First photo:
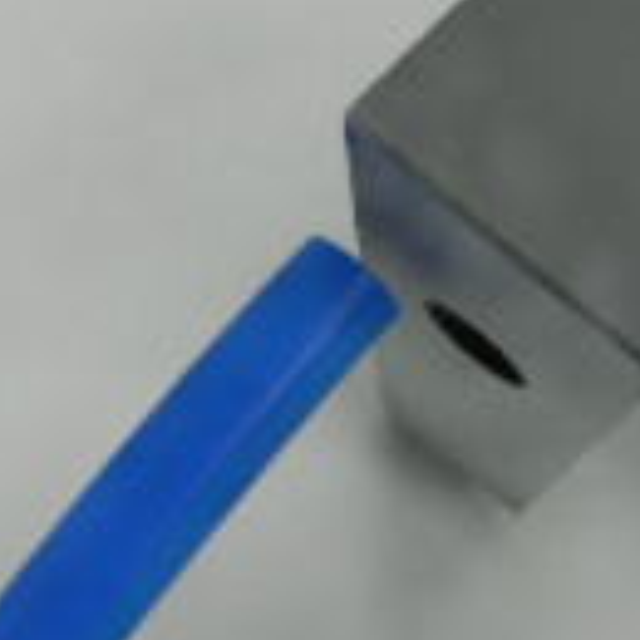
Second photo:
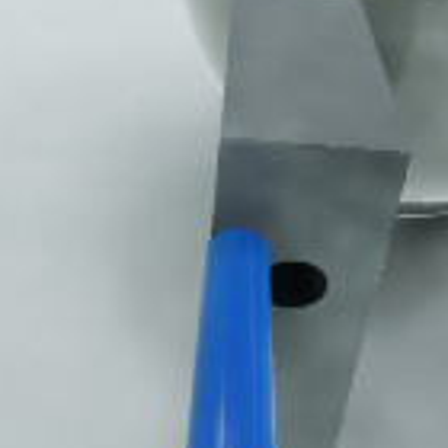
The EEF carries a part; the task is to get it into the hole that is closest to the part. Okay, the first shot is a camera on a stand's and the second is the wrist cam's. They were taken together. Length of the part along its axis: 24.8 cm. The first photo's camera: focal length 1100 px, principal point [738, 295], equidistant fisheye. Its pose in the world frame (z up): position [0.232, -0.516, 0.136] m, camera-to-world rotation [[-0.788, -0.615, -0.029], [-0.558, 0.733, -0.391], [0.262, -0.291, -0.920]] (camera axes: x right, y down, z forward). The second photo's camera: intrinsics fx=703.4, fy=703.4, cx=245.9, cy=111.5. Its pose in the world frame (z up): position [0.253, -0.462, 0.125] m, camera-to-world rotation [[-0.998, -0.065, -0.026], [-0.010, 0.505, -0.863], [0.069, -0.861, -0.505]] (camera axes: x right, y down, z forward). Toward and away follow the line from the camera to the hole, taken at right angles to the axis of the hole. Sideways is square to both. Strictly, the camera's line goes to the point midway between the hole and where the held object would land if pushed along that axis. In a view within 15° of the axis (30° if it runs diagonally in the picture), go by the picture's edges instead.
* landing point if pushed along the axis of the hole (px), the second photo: [237, 234]
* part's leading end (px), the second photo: [236, 252]
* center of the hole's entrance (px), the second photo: [292, 285]
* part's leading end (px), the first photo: [354, 274]
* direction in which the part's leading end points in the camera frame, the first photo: [0.55, -0.71, 0.44]
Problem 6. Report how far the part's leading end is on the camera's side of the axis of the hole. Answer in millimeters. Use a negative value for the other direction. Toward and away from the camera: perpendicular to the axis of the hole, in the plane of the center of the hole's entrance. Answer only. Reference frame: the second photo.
8.9
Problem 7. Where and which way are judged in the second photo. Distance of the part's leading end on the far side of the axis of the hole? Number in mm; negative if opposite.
-8.9
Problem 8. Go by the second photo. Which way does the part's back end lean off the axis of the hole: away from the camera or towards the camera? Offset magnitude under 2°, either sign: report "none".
towards
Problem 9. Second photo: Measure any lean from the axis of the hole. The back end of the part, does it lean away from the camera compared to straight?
No
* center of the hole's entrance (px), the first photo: [474, 344]
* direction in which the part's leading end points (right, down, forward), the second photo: [0.02, -0.45, 0.89]
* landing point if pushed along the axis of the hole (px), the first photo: [387, 239]
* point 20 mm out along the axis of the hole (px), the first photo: [299, 557]
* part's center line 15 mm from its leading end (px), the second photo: [232, 341]
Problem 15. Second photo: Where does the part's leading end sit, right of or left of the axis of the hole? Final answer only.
left
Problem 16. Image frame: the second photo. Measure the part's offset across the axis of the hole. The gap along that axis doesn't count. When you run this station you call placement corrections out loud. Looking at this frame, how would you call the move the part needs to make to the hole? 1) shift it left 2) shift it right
2
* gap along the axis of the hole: 3.3 mm
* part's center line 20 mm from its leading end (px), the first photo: [152, 502]
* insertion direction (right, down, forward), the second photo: [0.02, -0.50, 0.86]
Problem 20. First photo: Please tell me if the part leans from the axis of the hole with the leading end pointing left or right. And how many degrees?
1° right
